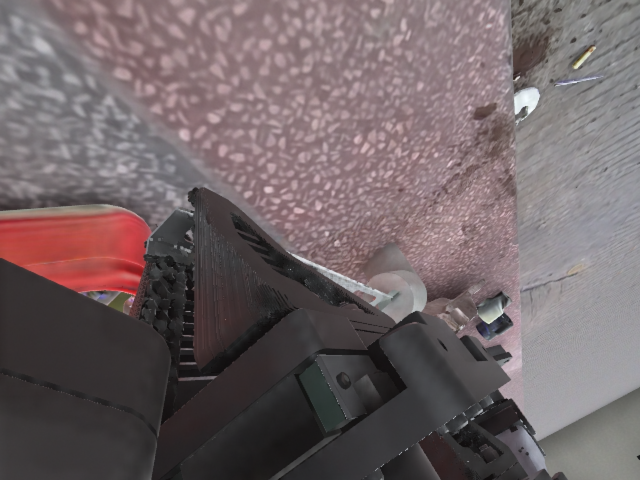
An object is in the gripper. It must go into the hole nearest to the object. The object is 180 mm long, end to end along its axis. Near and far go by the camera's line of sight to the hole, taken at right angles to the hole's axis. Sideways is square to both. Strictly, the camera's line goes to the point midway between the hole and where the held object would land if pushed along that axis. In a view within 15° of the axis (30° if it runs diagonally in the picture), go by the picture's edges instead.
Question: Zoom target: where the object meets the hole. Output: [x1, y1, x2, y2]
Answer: [340, 260, 440, 360]
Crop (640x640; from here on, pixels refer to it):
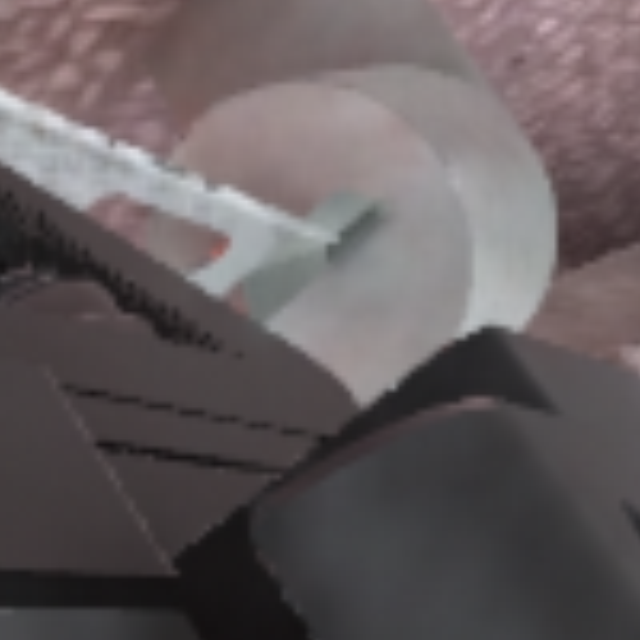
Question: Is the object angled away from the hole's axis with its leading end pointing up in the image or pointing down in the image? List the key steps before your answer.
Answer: Leading end at (255, 283)
30 mm back along its center line: (142, 243)
If it were straight, that would be at (148, 320)
The difference has a component of 74.7 px up in the image
At about 10.0 px/mm, that's 74.7 / 10.0 = 7.5 mm
Its rear end leans asin(7.5 / 30) = 14° that way, so its leading end points down in the image
So: Down
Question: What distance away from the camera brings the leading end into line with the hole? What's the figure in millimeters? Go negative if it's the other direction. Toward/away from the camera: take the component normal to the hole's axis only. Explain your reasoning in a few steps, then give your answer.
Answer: Leading end at (255, 283), hole at (304, 251)
Gap along the axis ≈ 6.9 mm
Pushed straight in, it lands at (277, 276)
Its miss has a component of 33.8 px away from the camera
Scale that way ≈ 8.14 px/mm
Offset = 33.8 / 8.14 = 4.2 mm
So: -4.2
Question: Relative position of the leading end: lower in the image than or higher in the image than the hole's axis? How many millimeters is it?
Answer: Lower, 1.7 mm
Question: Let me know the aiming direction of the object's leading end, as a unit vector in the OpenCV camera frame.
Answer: [0.52, 0.28, 0.81]
